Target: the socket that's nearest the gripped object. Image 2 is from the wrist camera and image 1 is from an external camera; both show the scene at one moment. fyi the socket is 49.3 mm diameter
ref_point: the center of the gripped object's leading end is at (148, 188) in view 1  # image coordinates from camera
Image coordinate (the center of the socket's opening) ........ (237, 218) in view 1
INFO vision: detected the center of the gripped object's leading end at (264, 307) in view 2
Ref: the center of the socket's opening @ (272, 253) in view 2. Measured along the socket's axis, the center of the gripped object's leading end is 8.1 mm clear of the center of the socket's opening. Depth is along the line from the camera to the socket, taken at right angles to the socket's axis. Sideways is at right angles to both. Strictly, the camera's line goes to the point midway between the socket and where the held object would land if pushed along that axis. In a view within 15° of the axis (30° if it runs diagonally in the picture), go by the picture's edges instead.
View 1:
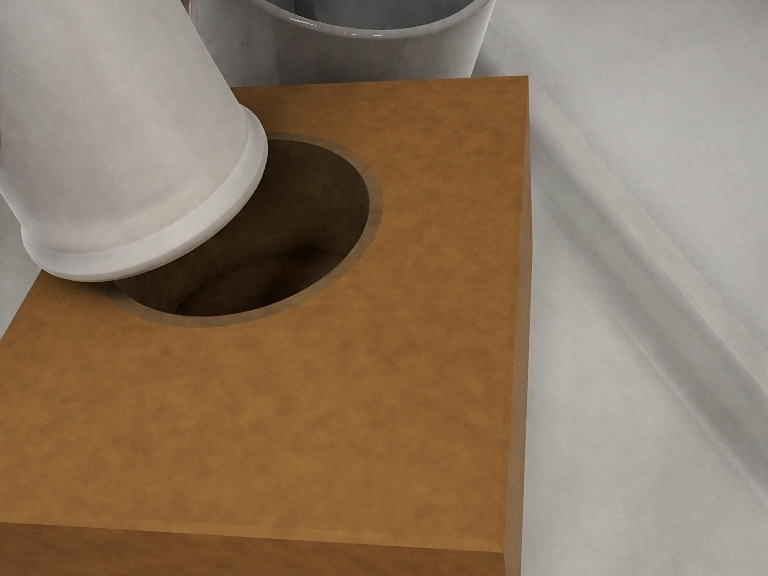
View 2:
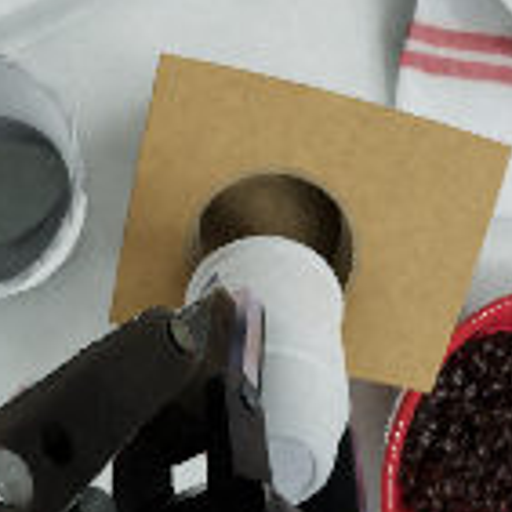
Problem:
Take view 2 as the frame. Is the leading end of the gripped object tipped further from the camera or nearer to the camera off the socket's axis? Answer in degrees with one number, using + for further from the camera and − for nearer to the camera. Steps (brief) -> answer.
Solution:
If it were straight, the gripped object would be seen about 20° from end-on
It's seen about 28° from end-on
Its tail end leans 28 - 20 = 8° further from the camera, so its leading end points nearer to the camera
Final answer: -8

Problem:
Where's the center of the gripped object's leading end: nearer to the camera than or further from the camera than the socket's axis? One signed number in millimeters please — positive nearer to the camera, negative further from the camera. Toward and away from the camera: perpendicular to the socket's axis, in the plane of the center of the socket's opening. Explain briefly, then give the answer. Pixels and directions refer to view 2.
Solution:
View 2: leading end at (264, 307), socket at (272, 253)
View 1: leading end at (148, 188), socket at (237, 218)
Let g be the gap along the axis, d the offset away from view 2's camera, and s the offset to the right in view 2
s ≈ -3.6 mm
In view 2 it looks 15.7 mm out along the axis: 0.27 g + 0.96 d + 0.03 s = 15.7
In view 1 it looks 9.9 mm out along the axis: 0.79 g + 0.1 d - 0.6 s = 9.9
Solving: g = 8.0 mm, d = 14.2 mm
Final answer: -14.2

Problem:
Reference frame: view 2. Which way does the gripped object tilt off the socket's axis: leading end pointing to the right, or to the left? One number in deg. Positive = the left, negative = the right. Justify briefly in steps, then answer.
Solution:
Leading end at (264, 307)
50 mm back along its center line: (268, 408)
If it were straight, that would be at (266, 381)
The difference has a component of 0.6 px to the right
At about 4.3 px/mm, that's 0.6 / 4.3 = 0.1 mm
Its tail end leans asin(0.1 / 50) = 0° that way
Final answer: 0
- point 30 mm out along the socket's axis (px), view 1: (191, 77)
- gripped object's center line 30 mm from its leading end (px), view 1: (60, 46)
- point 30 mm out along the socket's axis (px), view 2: (275, 284)
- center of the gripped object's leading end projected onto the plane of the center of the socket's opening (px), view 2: (263, 298)
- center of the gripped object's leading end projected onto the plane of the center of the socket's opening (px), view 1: (161, 222)

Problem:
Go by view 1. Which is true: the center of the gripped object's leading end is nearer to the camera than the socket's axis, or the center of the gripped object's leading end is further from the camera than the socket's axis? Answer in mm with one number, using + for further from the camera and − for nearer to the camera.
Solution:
6.4

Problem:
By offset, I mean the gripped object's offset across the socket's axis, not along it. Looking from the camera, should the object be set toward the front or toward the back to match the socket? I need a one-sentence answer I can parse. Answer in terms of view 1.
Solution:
It should be set toward the front.
